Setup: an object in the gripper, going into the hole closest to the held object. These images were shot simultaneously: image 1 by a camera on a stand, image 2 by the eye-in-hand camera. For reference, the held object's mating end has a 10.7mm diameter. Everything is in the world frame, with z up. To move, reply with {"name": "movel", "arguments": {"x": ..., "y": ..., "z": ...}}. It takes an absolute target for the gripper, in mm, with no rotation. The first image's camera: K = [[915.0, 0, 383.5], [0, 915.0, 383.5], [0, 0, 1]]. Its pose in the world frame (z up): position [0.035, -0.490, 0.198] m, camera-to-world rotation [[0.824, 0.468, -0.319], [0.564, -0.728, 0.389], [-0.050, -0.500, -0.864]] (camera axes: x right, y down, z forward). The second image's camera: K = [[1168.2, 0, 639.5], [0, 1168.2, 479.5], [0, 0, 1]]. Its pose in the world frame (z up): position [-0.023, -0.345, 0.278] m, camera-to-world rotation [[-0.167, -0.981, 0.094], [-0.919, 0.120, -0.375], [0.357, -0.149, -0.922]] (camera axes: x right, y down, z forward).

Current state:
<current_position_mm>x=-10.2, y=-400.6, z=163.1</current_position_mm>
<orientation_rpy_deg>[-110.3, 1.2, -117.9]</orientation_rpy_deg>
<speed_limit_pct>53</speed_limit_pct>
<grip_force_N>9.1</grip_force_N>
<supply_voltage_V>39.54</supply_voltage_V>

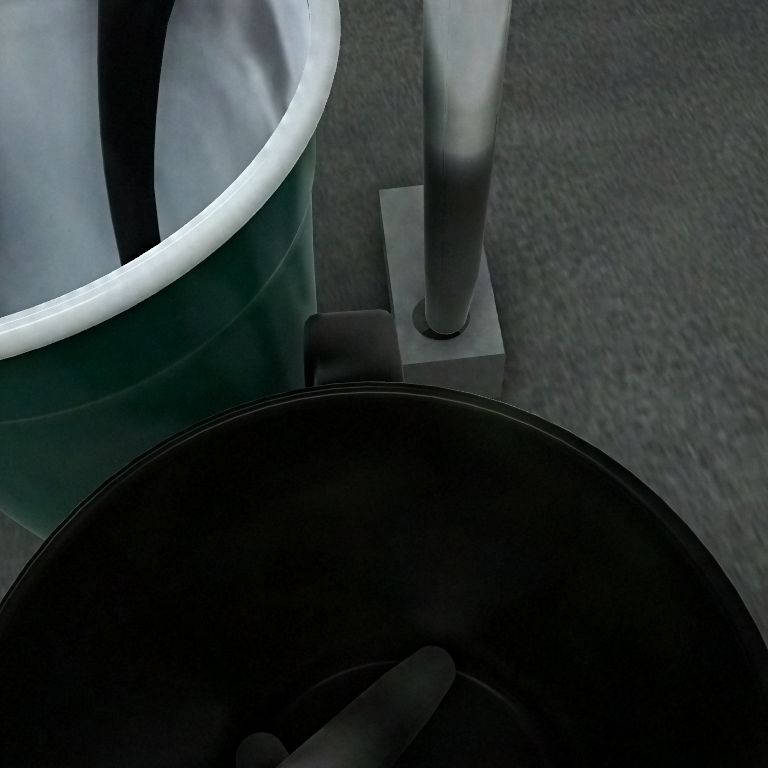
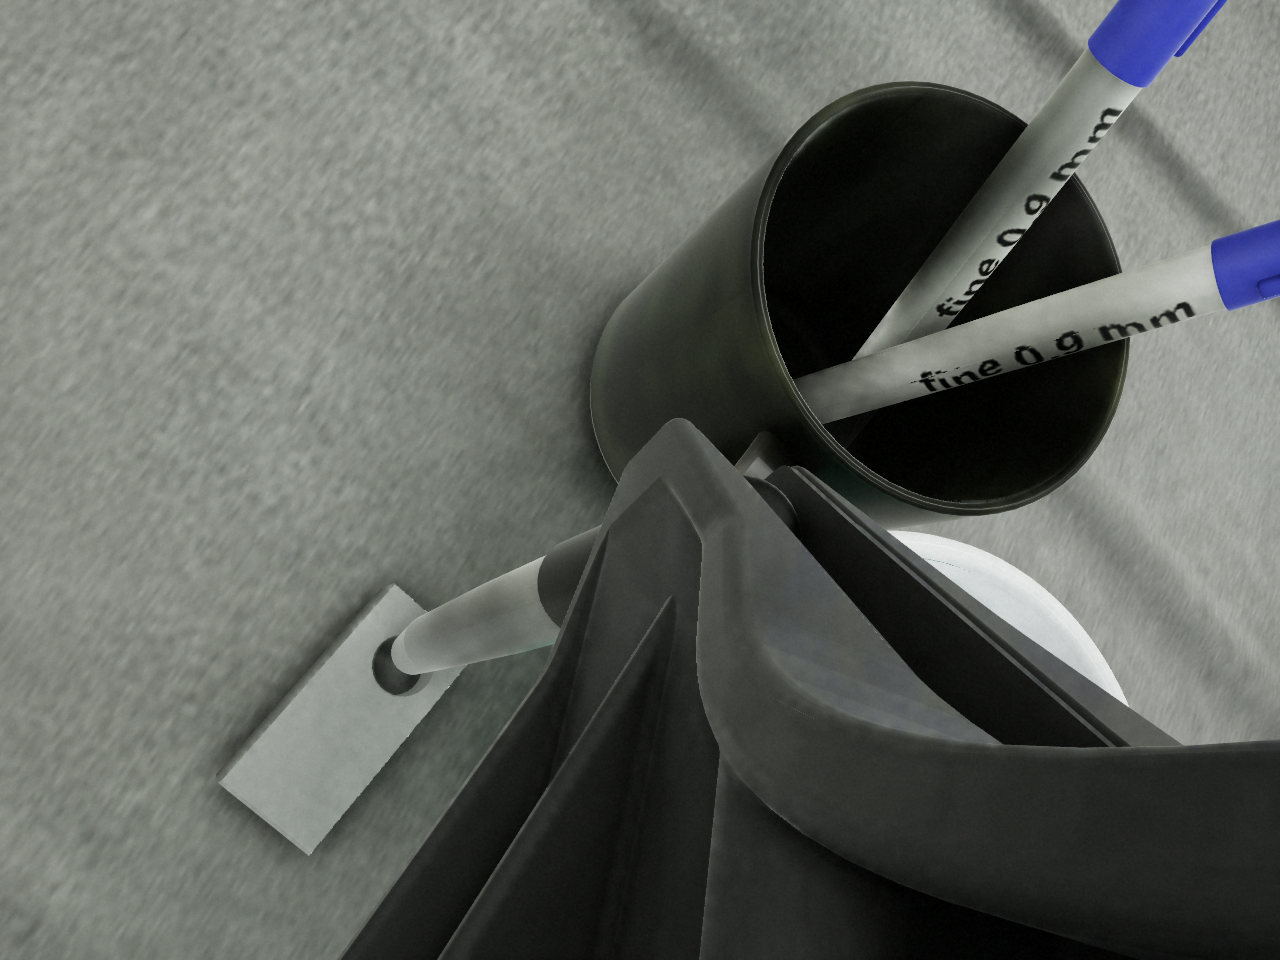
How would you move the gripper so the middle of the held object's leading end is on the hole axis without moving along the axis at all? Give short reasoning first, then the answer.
Now at x=-10.2, y=-400.6, z=163.1
Move by x=-2.2, y=1.6, z=0.0
x: -10.2 - 2.2 = -12.4
y: -400.6 + 1.6 = -399.0
z: 163.1 + 0.0 = 163.1
=> {"name": "movel", "arguments": {"x": -12.4, "y": -399.0, "z": 163.1}}
